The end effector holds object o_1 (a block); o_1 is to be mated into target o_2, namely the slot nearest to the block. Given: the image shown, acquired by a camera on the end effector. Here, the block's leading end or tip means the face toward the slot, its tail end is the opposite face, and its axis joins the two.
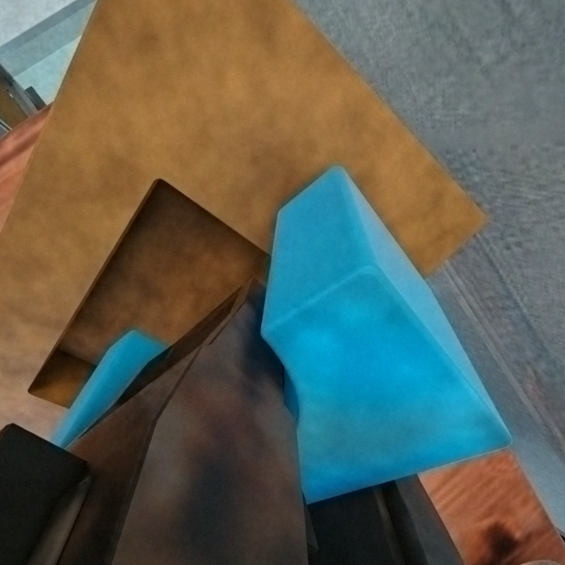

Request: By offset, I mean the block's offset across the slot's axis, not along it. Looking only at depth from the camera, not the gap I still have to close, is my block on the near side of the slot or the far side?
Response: It's on the near side.
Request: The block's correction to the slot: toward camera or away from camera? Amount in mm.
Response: Away from camera, 12 mm.
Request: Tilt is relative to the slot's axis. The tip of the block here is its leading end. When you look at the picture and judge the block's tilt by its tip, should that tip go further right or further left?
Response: The tip should go further left.
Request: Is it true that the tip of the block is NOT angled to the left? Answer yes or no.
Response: yes
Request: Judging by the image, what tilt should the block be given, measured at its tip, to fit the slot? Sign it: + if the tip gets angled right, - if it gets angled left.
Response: -9°
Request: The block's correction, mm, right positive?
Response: -21 mm
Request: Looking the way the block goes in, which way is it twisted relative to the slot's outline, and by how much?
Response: Clockwise, 10°
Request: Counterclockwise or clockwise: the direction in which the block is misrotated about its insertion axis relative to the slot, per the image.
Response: clockwise
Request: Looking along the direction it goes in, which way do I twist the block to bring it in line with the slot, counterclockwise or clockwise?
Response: Twist it 10° counterclockwise.
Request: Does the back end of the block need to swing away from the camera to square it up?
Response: No
